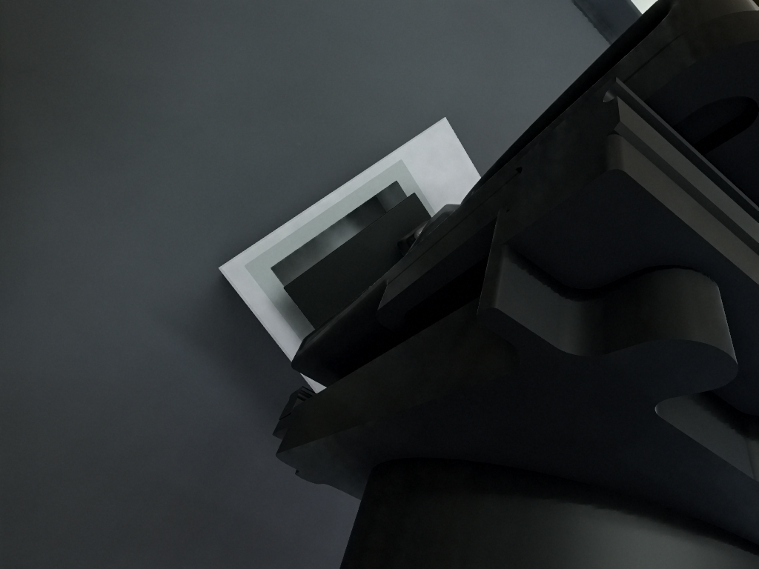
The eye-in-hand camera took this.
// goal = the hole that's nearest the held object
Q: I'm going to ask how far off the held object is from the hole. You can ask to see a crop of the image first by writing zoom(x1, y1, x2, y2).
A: zoom(240, 120, 620, 500)
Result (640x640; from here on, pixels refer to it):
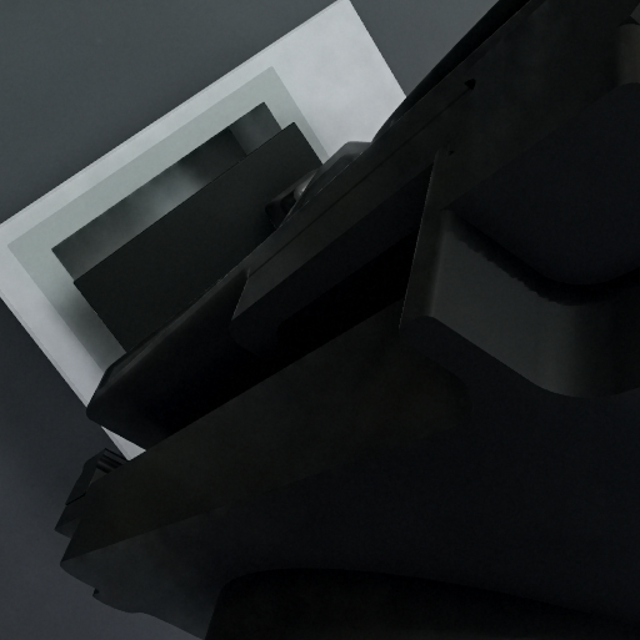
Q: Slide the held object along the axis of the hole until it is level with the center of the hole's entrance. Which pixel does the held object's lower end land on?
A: (235, 291)
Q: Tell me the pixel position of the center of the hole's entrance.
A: (227, 264)
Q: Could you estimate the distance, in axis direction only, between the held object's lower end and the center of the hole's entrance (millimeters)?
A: 14.9
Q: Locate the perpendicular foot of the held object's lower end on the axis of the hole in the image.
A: (246, 262)
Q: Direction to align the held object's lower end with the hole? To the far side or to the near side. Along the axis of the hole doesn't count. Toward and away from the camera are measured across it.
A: Near side
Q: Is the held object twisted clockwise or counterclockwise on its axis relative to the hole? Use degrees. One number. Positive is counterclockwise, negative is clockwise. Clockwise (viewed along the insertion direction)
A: 0
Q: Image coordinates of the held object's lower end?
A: (254, 292)
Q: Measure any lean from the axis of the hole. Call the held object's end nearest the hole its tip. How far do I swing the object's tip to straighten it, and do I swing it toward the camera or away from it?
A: 4°, toward the camera
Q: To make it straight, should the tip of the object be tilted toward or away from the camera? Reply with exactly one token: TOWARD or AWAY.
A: TOWARD
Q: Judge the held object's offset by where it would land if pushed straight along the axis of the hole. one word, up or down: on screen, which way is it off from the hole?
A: down
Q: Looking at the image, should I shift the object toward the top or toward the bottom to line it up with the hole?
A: Shift it toward the top of the image.
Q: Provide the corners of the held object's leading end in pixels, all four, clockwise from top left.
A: (72, 282), (292, 122), (413, 302), (216, 469)
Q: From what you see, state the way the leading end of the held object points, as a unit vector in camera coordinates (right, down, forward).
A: [-0.27, 0.01, 0.96]
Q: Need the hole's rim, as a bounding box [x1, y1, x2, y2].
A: [50, 101, 375, 433]
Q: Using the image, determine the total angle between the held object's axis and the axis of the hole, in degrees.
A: 4
